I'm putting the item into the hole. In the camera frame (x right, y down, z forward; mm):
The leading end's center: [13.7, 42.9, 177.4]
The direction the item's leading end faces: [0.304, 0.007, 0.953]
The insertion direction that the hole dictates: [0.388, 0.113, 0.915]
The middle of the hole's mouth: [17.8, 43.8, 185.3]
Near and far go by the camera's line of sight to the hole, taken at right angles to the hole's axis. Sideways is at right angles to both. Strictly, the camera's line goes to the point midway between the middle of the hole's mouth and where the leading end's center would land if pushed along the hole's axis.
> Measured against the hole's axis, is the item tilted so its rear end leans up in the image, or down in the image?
Down

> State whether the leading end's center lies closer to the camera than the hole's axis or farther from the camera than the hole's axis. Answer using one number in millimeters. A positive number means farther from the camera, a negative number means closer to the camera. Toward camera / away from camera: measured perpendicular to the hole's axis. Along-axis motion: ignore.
0.6

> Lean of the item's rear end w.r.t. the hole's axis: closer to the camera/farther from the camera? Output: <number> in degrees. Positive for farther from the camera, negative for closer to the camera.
-3
